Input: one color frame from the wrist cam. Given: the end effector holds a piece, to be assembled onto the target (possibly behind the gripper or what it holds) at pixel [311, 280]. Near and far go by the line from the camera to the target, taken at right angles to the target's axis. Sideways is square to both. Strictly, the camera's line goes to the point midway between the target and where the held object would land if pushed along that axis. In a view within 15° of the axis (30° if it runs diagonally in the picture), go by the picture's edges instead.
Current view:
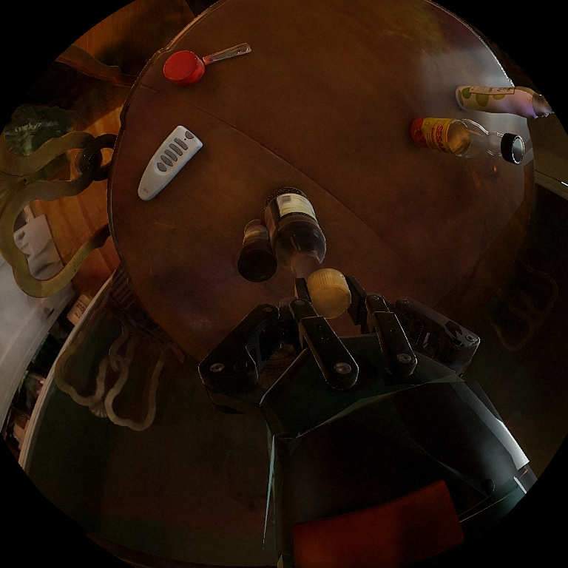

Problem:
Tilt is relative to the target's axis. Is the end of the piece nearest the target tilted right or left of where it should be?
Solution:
right

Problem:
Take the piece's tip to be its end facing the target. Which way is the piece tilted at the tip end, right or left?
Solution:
Right

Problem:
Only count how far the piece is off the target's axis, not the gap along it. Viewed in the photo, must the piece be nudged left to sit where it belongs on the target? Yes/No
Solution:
Yes
